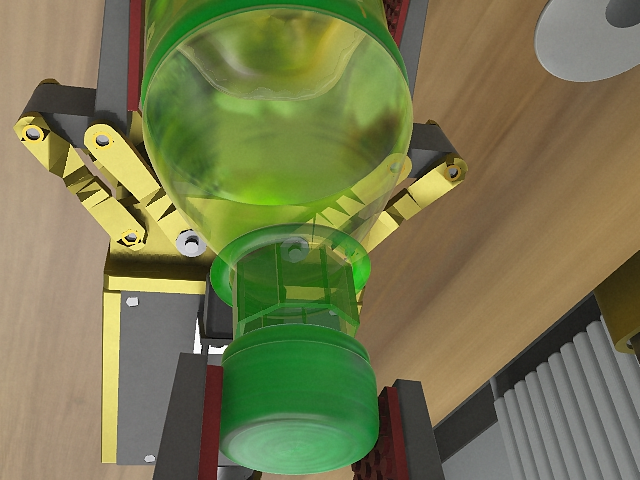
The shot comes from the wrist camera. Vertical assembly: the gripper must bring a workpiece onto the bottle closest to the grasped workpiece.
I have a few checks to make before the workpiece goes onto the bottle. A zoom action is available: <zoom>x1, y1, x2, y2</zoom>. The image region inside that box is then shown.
<zoom>160, 210, 420, 470</zoom>
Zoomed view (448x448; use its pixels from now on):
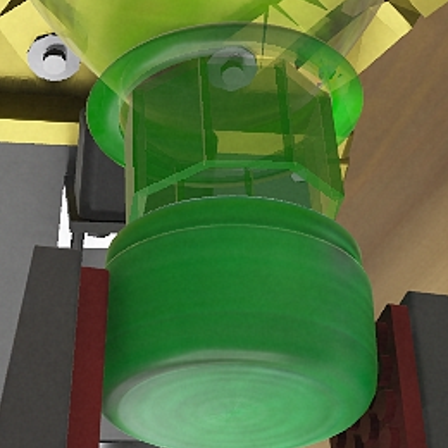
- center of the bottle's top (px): (234, 217)
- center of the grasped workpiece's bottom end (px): (234, 261)
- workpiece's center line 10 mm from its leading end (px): (233, 346)
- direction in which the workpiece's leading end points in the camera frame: [-0.01, -0.78, 0.63]
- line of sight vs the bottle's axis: 60.1°
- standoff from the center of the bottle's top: 3.5 mm
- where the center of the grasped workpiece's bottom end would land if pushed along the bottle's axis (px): (232, 233)
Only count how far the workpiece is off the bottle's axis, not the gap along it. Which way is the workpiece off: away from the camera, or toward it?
away
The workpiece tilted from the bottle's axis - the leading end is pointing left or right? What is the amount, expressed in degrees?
4.4° right
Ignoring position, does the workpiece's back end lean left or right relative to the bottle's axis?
left
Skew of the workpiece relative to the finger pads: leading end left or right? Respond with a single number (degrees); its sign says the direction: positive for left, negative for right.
-0.4
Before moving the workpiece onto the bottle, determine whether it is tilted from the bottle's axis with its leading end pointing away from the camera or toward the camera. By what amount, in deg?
1.2° away
